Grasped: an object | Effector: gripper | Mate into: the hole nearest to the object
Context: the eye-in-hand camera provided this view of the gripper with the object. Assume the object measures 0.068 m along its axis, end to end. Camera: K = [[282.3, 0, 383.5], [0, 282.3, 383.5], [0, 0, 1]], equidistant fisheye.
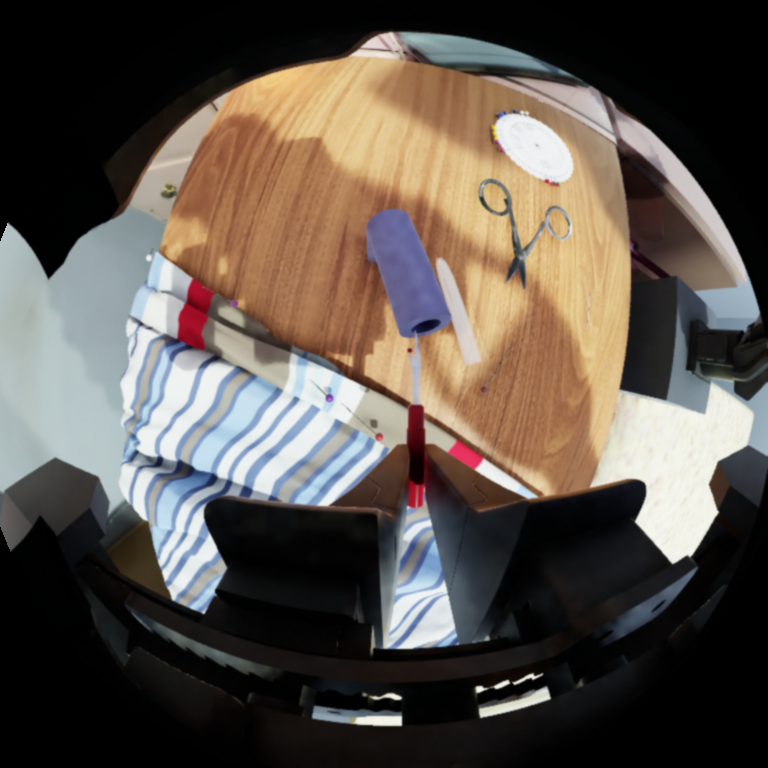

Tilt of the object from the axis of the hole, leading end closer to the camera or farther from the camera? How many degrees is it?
7.9 degrees closer

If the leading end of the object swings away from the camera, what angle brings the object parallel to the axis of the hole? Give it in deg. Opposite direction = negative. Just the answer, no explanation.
7.9

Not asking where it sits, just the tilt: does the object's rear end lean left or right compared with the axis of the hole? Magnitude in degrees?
16.5 degrees left

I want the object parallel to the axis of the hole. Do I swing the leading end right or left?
Left
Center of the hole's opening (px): (425, 326)
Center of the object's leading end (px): (415, 330)
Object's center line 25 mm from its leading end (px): (416, 397)
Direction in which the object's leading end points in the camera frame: [-0.01, -1.00, 0.01]
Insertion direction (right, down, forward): [-0.26, -0.95, 0.19]
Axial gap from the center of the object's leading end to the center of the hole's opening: 0.7 mm
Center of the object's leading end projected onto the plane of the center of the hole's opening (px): (414, 329)
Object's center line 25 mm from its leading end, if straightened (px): (435, 394)
